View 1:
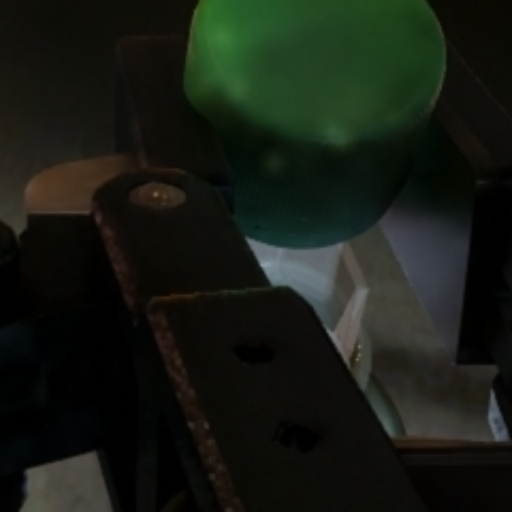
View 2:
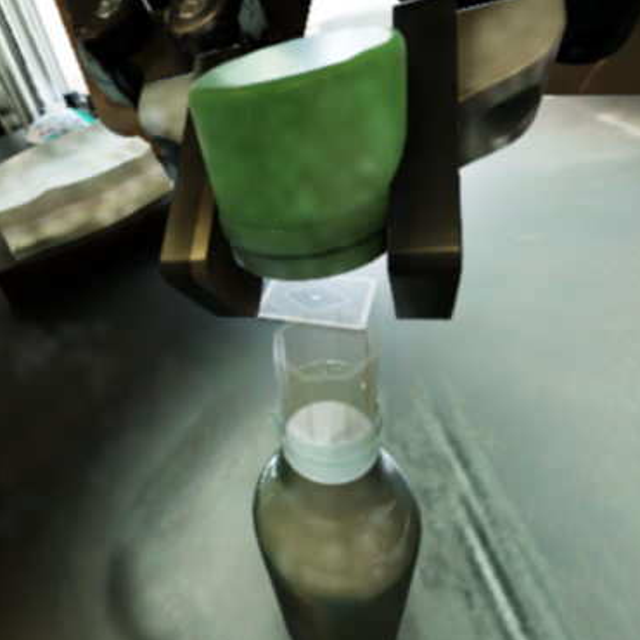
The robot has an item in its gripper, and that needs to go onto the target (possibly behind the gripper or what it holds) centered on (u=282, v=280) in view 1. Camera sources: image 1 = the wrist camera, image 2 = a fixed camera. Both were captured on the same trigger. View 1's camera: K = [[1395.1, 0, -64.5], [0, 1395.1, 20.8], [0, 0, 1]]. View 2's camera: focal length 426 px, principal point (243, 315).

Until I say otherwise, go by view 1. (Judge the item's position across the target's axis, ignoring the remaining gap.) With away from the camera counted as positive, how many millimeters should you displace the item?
-3 mm

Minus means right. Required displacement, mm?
-1 mm

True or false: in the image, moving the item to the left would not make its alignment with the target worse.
False

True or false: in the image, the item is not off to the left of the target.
False

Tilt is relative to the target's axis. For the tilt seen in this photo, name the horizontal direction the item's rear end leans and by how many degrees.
Right, 4°

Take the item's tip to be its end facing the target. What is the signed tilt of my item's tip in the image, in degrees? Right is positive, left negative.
-4°

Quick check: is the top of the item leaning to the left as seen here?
No.
